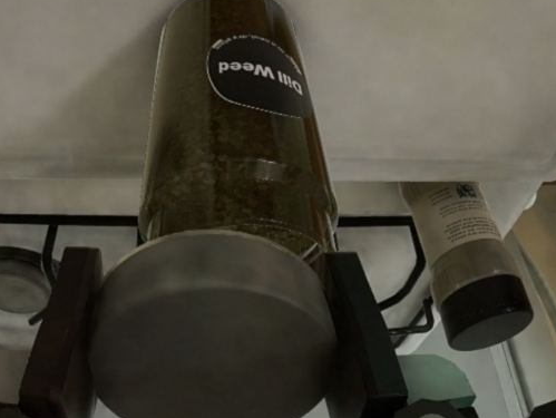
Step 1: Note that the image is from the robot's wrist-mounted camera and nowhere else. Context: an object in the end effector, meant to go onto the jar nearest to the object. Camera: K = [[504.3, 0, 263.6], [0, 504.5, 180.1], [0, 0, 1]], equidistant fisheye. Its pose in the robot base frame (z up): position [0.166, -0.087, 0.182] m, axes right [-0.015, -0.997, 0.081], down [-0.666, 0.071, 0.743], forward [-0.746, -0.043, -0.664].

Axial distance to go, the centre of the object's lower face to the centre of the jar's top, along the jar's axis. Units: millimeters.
10.1 mm

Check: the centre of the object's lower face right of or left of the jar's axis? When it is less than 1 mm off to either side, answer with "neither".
left

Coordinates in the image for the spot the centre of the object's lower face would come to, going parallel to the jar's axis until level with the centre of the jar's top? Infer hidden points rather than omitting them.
[209, 279]

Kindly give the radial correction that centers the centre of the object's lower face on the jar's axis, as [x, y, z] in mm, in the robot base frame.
[-0.5, -6.6, 0.0]

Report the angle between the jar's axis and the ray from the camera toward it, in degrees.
59

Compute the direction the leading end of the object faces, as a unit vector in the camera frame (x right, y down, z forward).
[-0.10, -0.49, 0.86]

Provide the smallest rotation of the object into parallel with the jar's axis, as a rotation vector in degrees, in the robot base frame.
[-2, -18, 0]

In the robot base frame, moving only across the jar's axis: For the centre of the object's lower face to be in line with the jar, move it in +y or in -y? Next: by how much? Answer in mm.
6.6 mm -y

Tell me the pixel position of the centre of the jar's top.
[242, 278]

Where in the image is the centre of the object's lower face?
[210, 324]

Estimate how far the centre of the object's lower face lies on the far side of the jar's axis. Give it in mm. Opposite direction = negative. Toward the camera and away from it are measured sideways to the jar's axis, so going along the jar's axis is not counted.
-0.1

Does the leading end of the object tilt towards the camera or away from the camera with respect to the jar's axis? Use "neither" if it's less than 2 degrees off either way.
away

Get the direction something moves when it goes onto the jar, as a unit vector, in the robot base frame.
[0.00, 0.00, -1.00]

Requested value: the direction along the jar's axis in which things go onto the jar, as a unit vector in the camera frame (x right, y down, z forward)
[-0.08, -0.74, 0.66]
